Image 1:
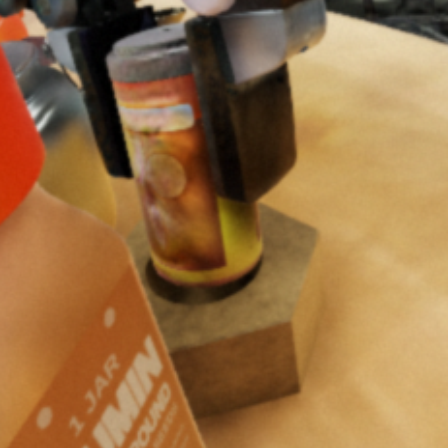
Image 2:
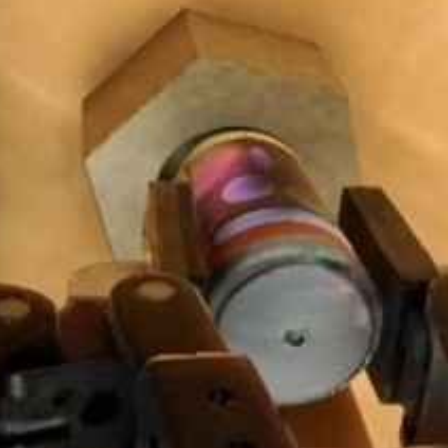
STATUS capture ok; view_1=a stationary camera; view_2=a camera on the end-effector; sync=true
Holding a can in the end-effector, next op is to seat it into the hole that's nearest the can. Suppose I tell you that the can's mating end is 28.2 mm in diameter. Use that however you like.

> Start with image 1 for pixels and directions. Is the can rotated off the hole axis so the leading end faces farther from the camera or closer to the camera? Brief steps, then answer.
If it were straight, the can would be seen about 51° from end-on
It's seen about 57° from end-on
Its rear end leans 57 - 51 = 6° farther from the camera, so its leading end points closer to the camera
Answer: closer

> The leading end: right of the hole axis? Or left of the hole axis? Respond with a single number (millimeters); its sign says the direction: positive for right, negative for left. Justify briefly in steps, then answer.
Leading end at (208, 257), hole at (203, 261)
Gap along the axis ≈ 1.2 mm
Pushed straight in, it lands at (209, 260)
Its miss has a component of 6.7 px right
Scale that way ≈ 3.99 px/mm
Offset = 6.7 / 3.99 = 1.7 mm
Answer: +1.7

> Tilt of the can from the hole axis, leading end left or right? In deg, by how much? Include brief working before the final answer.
Leading end at (208, 257)
50 mm back along its center line: (166, 61)
If it were straight, that would be at (155, 70)
The difference has a component of 13.5 px right
At about 4.82 px/mm, that's 13.5 / 4.82 = 2.8 mm
Its rear end leans asin(2.8 / 50) = 3° that way, so its leading end points left
Answer: left, 3°
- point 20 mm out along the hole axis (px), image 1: (184, 196)
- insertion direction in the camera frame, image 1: [0.28, 0.81, 0.51]
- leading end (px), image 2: (239, 192)
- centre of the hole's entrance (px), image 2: (231, 194)
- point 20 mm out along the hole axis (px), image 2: (245, 247)
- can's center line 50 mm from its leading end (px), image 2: (276, 319)
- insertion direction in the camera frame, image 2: [-0.06, -0.39, 0.92]
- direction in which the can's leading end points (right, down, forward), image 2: [-0.03, -0.28, 0.96]
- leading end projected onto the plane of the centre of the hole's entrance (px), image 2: (238, 189)

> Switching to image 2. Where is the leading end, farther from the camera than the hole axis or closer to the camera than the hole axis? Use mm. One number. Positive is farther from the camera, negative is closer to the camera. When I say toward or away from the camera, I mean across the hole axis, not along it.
-0.4
